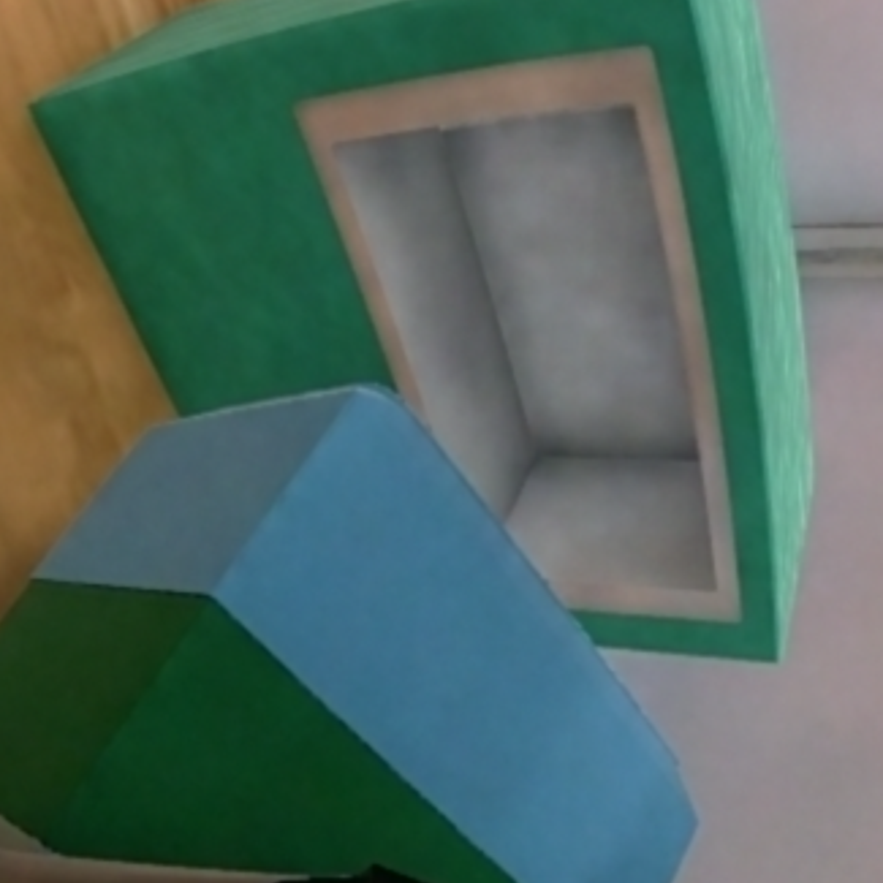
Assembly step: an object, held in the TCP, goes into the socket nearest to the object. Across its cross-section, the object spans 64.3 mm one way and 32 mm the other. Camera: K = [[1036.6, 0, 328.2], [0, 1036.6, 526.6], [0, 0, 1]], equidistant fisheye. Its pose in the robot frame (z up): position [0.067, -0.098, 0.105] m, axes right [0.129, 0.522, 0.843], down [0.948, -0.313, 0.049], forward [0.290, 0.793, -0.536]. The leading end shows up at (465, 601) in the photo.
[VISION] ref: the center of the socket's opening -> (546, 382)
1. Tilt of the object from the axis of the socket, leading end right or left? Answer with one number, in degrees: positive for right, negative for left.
4
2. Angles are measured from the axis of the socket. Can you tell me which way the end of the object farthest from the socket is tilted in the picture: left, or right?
Left
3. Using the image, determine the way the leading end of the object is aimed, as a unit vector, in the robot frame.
[-0.53, 0.83, 0.17]
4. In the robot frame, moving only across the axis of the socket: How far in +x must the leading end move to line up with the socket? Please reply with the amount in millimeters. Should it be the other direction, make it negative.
-3.8
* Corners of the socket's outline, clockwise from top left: (329, 143), (633, 101), (717, 592), (480, 575)
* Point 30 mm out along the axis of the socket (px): (460, 553)
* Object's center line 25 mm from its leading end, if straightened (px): (364, 802)
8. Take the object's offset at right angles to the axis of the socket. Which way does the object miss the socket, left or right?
right
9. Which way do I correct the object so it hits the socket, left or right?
left
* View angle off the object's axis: 65°
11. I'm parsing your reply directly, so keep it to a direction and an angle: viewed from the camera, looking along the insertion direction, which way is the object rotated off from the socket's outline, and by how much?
counterclockwise 16°
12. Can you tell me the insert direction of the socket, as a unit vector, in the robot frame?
[-0.40, 0.92, 0.00]
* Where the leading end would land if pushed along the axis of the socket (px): (556, 410)
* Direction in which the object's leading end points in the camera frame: [0.51, -0.75, 0.41]
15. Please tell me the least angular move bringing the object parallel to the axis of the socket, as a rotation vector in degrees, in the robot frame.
[-9, -4, -9]
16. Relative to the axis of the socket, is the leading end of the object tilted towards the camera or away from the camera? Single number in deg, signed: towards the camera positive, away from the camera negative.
13
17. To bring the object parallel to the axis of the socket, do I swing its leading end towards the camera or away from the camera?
Away
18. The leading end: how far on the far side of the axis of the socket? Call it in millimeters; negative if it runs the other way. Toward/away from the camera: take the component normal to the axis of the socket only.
3.2
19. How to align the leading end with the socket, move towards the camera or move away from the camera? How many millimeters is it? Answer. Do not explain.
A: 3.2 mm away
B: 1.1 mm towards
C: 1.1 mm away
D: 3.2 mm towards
D
